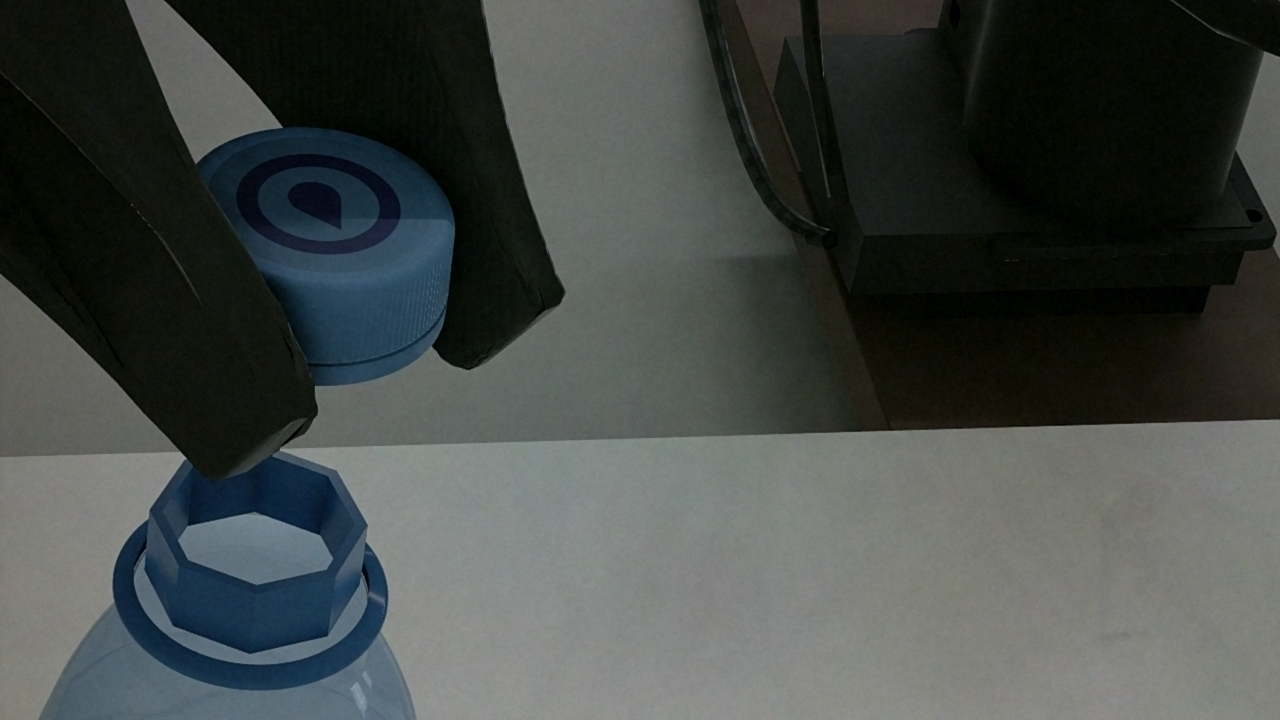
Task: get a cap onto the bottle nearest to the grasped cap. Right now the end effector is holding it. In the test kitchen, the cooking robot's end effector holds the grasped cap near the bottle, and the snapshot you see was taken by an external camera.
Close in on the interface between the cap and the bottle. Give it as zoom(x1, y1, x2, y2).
zoom(10, 20, 670, 680)
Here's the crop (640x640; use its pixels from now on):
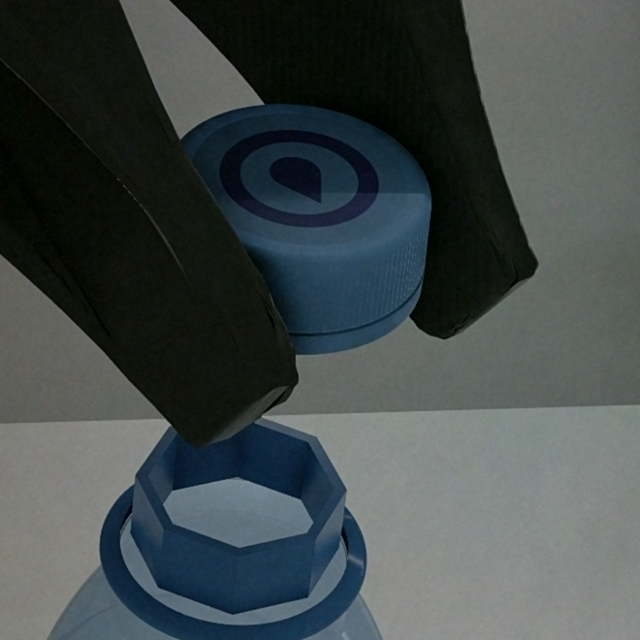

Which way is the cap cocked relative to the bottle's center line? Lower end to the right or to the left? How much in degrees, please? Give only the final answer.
Left, 1°

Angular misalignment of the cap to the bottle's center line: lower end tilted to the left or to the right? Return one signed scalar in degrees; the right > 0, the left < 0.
-1

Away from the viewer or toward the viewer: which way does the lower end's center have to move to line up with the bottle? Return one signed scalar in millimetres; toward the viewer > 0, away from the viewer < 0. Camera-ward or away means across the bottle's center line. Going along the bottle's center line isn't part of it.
1.4

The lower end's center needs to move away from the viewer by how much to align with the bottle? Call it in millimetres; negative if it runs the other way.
-1.4

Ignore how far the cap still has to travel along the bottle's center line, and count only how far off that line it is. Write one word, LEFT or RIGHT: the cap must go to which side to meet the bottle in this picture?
LEFT

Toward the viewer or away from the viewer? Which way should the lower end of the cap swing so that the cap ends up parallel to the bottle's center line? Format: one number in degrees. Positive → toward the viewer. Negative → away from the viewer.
-2

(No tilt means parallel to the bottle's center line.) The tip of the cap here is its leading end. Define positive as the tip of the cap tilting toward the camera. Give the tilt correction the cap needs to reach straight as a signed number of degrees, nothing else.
-2
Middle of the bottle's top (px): (241, 481)
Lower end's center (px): (287, 269)
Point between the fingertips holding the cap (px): (359, 351)
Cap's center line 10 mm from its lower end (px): (296, 201)
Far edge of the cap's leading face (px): (296, 188)
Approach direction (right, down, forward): [-0.15, 0.75, 0.65]
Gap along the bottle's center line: 33.1 mm
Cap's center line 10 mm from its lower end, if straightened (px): (295, 202)
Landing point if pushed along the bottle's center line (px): (263, 476)
